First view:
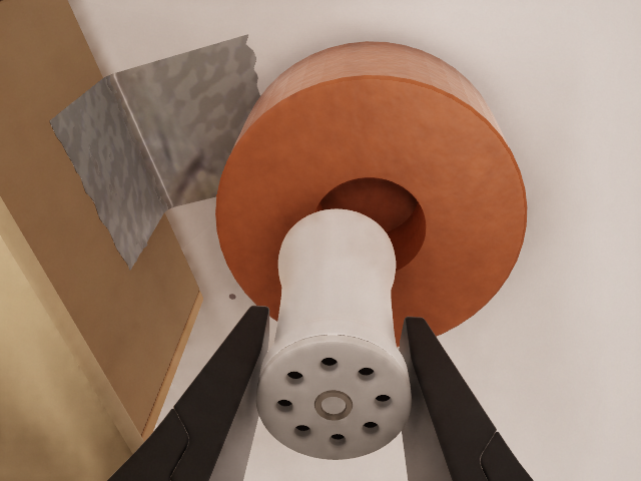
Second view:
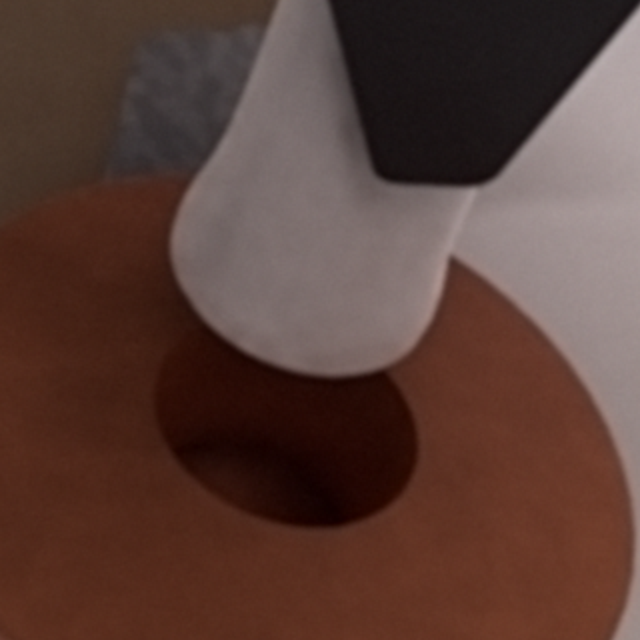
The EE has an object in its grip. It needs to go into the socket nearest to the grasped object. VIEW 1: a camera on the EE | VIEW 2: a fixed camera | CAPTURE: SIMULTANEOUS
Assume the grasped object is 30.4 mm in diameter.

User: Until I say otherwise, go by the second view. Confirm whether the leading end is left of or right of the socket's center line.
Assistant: left

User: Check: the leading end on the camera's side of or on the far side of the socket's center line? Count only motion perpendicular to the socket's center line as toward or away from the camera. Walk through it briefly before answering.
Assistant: The second view: leading end at (298, 279), socket at (288, 413)
The first view: leading end at (336, 258), socket at (368, 229)
Let g be the gap along the axis, d the offset away from the second view's camera, and s the offset to the right in the second view
s ≈ -4.8 mm
In the second view it looks 14.3 mm out along the axis: 0.7 g + 0.72 d + 0.02 s = 14.3
In the first view it looks -8.3 mm across the axis (right is positive): -0.9 d + 0.44 s = -8.3
Solving: g = 13.5 mm, d = 6.9 mm
=> far side

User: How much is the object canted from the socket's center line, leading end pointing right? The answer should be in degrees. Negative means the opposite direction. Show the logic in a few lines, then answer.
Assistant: Leading end at (298, 279)
20 mm back along its center line: (358, 146)
If it were straight, that would be at (351, 141)
The difference has a component of 8.1 px right
At about 9.67 px/mm, that's 8.1 / 9.67 = 0.8 mm
Its rear end leans asin(0.8 / 20) = 2° that way, so its leading end points left
=> -2
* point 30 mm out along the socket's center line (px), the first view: (368, 290)
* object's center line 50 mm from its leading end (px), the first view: (333, 385)
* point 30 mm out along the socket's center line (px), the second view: (369, 221)
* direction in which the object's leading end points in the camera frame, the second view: [-0.32, 0.70, 0.64]
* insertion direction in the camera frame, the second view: [-0.28, 0.72, 0.63]
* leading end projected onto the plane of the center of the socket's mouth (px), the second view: (266, 359)
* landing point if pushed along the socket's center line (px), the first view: (338, 233)

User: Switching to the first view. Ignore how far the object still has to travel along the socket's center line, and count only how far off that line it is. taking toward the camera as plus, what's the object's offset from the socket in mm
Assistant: -1.6 mm

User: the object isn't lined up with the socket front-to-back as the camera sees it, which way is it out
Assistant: back, away from the camera
